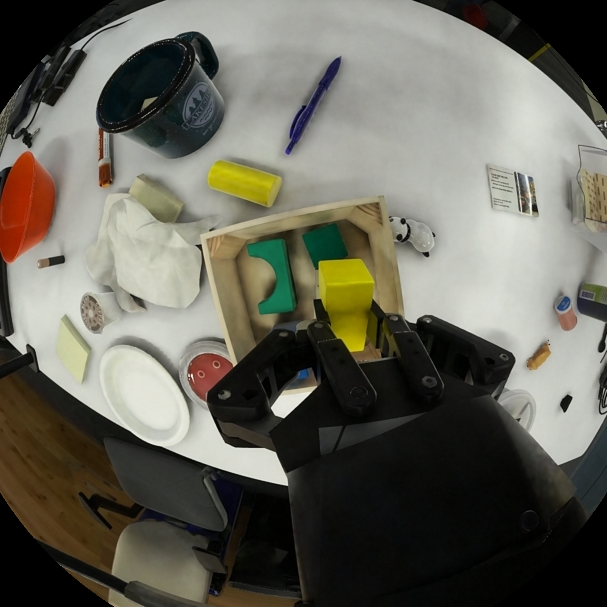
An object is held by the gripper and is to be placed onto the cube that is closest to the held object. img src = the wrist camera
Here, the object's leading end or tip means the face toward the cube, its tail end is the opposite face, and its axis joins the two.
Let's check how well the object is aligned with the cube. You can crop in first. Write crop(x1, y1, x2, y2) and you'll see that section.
crop(280, 240, 400, 360)
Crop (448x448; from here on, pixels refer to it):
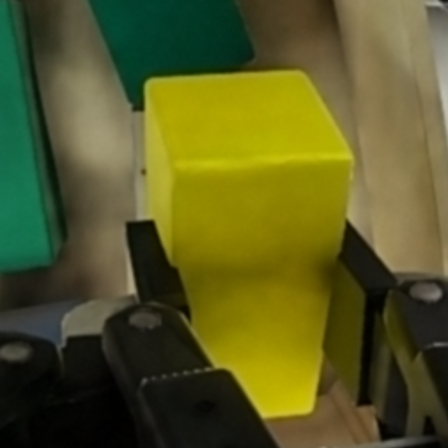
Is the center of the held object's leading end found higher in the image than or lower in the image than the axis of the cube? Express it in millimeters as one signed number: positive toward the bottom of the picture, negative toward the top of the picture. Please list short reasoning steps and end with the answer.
Leading end at [220, 208], cube at [205, 179]
Gap along the axis ≈ 16.8 mm
Pushed straight on, it lands at [213, 195]
Its miss has a component of 16.2 px toward the bottom of the picture
Scale that way ≈ 4.68 px/mm
Offset = 16.2 / 4.68 = 3.5 mm
Answer: 3.5
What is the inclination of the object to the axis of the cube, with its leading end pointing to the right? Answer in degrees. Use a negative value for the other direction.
-6
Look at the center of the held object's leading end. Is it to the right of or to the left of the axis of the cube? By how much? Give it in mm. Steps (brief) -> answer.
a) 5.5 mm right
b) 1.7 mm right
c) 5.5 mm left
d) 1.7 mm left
Leading end at [220, 208], cube at [205, 179]
Gap along the axis ≈ 16.8 mm
Pushed straight on, it lands at [213, 195]
Its miss has a component of 8.2 px to the right
Scale that way ≈ 4.7 px/mm
Offset = 8.2 / 4.7 = 1.7 mm
Answer: b
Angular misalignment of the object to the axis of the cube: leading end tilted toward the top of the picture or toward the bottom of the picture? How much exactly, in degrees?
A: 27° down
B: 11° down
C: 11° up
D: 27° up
D
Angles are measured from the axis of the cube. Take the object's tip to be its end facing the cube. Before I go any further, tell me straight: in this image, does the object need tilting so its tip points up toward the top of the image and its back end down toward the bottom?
No
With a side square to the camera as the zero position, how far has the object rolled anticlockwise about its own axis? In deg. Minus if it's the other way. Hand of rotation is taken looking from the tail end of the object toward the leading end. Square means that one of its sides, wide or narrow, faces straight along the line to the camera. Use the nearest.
-15
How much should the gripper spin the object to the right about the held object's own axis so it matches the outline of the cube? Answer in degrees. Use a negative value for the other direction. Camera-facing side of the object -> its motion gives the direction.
0
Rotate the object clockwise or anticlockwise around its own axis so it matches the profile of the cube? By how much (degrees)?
0°
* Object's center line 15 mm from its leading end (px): [234, 257]
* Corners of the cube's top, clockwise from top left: [130, 108], [276, 104], [278, 248], [135, 253]
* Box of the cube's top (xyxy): [130, 104, 278, 253]
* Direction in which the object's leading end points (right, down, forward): [-0.06, -0.62, 0.78]
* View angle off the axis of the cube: 9°
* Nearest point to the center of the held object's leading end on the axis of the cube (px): [212, 190]
